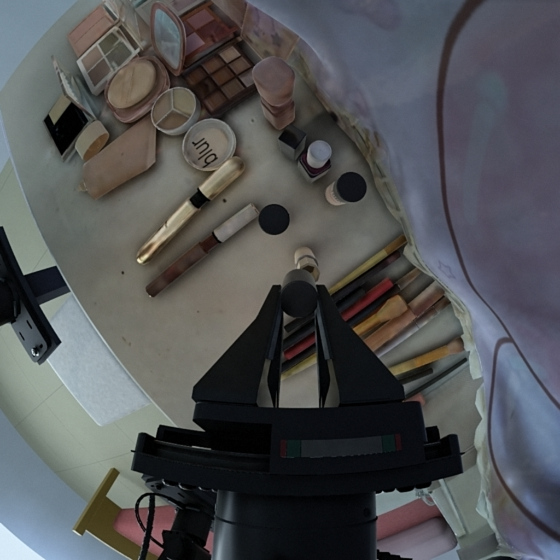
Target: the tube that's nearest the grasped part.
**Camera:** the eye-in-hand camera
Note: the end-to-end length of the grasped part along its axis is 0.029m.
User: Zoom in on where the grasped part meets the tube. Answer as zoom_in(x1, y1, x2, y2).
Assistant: zoom_in(240, 230, 340, 330)
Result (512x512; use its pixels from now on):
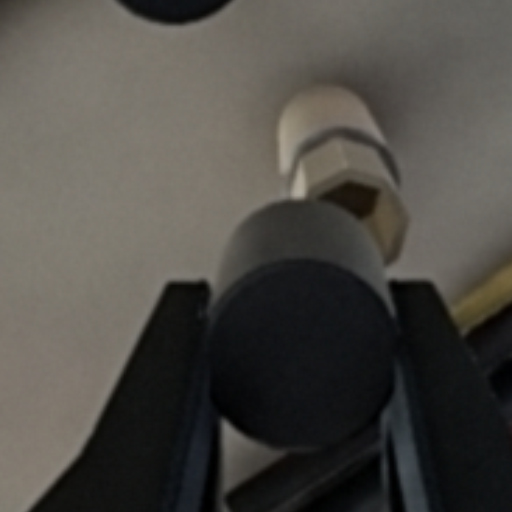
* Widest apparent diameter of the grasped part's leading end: 167 px
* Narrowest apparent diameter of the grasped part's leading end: 161 px
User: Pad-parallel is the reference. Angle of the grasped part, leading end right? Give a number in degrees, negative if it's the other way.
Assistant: 0
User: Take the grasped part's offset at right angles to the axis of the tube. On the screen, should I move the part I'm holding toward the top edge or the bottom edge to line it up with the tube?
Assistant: top
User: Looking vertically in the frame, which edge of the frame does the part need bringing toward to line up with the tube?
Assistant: The top edge
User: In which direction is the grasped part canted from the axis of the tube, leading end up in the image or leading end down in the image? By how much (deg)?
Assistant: 0°
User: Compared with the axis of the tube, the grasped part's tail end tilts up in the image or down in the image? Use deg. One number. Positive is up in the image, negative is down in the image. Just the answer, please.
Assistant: 0
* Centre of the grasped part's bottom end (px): (300, 279)
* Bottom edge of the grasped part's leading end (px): (299, 359)
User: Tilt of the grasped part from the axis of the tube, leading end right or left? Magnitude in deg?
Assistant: Right, 1°
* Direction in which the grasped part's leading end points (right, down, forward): [0.07, -0.24, 0.97]
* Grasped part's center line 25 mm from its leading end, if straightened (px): (306, 345)
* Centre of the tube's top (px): (352, 225)
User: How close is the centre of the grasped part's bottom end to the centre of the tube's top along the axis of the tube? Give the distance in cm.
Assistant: Hard to tell from nearly end-on: about 0.3 to 2.1 cm. A side view would settle it.
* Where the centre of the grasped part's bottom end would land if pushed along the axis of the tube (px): (297, 244)
